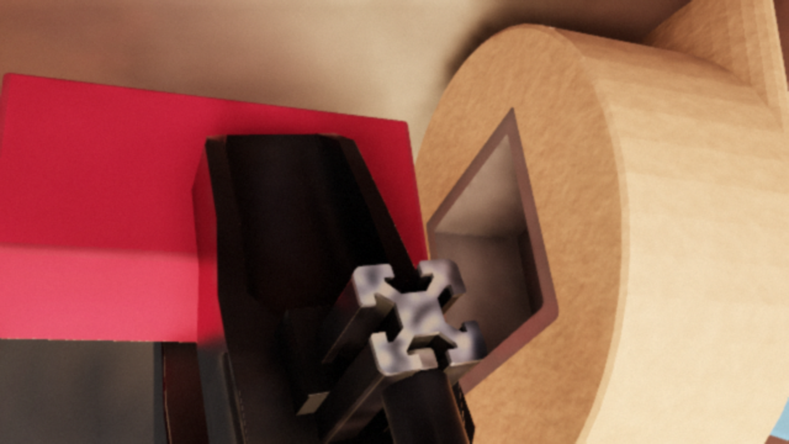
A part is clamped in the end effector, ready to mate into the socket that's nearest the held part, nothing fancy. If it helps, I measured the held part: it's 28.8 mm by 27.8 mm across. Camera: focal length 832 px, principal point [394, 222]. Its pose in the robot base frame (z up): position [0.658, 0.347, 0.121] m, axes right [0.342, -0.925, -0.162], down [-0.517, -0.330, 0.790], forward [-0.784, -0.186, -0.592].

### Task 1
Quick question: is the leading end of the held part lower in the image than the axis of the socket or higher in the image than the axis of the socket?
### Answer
higher
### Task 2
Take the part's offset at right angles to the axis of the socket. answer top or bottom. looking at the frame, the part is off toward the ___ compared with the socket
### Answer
top
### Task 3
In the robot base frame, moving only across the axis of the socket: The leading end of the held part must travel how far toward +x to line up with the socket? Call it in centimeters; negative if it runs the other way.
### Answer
+0.86
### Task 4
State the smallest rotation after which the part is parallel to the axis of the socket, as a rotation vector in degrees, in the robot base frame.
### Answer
[-2, 0, 0]
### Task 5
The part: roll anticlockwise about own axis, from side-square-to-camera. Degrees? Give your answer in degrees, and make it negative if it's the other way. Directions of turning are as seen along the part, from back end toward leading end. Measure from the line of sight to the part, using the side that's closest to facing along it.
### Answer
+31
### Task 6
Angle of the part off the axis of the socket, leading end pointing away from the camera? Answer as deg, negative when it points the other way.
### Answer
+1
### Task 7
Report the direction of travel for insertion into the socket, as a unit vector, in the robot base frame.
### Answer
[0.00, -0.96, -0.28]
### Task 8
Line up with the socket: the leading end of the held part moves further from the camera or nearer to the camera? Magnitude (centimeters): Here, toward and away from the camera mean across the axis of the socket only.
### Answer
nearer, 1.18 cm
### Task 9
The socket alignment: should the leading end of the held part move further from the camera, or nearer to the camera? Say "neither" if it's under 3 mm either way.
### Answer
nearer
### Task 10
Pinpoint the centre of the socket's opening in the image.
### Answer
[480, 262]
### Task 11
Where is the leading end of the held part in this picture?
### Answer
[389, 237]
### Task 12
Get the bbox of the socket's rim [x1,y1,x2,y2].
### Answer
[433, 133, 544, 383]
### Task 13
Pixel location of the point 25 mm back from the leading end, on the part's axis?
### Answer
[242, 227]
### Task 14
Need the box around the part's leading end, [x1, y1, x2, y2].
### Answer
[355, 120, 435, 347]
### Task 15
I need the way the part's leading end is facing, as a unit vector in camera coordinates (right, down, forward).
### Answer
[0.93, 0.07, 0.36]
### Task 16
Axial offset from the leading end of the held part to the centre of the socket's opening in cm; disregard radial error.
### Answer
1.15 cm
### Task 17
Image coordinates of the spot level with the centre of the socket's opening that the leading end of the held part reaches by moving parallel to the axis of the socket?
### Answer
[451, 243]
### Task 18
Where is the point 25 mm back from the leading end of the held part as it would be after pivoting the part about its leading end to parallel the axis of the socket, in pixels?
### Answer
[242, 224]
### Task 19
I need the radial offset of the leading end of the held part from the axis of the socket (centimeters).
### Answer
1.21 cm
